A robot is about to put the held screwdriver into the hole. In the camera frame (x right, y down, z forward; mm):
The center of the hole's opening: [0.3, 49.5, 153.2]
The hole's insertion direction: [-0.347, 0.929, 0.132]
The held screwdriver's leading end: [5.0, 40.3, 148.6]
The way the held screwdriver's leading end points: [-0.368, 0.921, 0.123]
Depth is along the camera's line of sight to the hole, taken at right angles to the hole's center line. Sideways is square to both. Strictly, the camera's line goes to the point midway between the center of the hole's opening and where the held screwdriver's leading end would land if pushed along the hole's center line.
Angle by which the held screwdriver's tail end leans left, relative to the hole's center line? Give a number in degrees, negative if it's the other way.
-1
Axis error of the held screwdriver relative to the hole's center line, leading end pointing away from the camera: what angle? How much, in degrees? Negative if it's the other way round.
-1
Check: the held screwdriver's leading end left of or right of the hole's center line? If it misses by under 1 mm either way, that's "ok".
right
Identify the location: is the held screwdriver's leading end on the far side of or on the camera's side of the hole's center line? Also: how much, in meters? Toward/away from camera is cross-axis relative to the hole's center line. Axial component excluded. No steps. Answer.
0.0030 m to the camera's side
